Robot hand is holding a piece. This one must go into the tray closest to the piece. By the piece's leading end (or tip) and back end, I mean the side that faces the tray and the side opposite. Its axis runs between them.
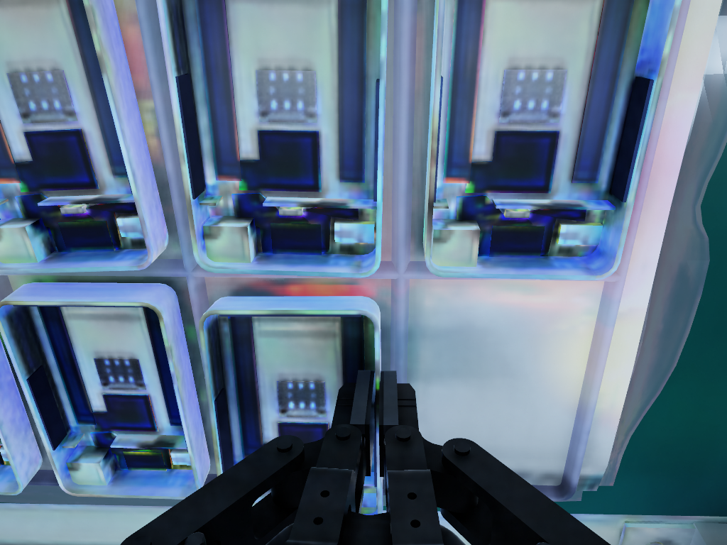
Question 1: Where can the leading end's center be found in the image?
(303, 410)
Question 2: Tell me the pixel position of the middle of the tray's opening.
(303, 396)
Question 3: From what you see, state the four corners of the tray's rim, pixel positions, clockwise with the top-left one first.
(193, 276), (397, 278), (393, 493), (230, 488)
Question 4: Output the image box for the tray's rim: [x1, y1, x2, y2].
[193, 276, 397, 493]
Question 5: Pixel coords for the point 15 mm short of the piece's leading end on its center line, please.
(297, 430)
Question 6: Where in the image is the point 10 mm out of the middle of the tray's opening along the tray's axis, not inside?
(300, 411)
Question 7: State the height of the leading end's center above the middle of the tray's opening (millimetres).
9 mm
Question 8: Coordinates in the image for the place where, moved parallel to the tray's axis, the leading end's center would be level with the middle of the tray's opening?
(306, 397)
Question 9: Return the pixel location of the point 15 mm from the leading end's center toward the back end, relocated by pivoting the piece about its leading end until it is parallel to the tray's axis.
(297, 435)
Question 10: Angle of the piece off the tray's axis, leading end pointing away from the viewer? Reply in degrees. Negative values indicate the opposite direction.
8.8
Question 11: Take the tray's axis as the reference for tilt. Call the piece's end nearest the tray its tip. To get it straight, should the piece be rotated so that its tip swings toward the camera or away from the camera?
Toward the camera
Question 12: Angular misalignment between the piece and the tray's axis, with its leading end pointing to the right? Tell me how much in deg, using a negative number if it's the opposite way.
2.4
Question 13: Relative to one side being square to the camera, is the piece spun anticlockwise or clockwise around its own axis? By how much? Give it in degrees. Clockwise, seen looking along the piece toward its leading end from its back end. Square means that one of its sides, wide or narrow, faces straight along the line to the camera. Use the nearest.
anticlockwise, 17.9 degrees
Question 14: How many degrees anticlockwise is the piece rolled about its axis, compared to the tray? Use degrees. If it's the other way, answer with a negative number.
1.0
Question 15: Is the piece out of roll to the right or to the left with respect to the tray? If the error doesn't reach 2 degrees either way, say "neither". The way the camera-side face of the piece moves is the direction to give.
neither
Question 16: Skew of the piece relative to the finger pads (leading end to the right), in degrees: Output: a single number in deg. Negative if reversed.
-0.2
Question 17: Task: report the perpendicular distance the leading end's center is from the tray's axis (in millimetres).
1 mm
